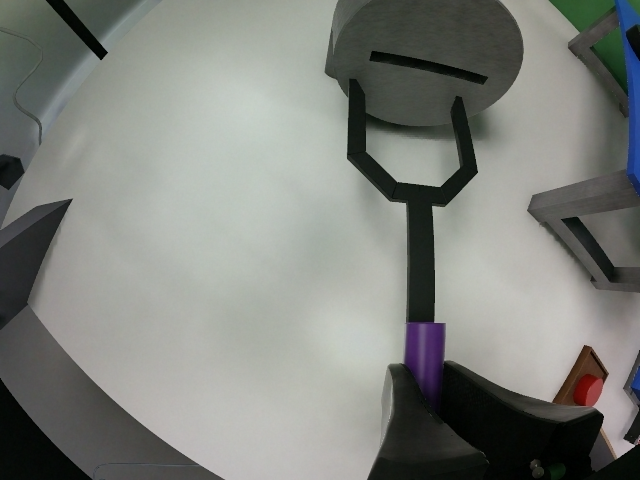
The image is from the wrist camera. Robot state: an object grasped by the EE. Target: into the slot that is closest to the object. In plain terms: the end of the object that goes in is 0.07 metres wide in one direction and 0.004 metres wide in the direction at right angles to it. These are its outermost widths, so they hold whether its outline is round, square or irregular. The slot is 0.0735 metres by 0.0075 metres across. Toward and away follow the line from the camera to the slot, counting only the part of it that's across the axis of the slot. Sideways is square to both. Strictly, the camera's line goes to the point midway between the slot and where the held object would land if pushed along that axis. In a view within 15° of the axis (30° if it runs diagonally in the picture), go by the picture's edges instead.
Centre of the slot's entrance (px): (432, 67)
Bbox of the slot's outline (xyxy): [369, 50, 488, 85]
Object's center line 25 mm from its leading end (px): (411, 119)
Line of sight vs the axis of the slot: 41.8°
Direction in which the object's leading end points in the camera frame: [0.07, -0.96, 0.27]
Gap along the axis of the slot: 3.6 mm
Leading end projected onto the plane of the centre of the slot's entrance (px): (406, 84)
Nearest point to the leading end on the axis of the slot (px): (434, 71)

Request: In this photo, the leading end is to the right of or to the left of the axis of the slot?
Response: Left

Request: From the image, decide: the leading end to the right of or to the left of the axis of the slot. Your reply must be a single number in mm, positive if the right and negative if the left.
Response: -18.0

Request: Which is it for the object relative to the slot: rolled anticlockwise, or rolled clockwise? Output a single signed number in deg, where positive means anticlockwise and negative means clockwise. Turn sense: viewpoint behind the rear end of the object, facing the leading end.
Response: 3.1

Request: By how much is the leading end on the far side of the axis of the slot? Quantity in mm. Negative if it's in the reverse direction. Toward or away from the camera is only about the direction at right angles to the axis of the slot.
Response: 9.1
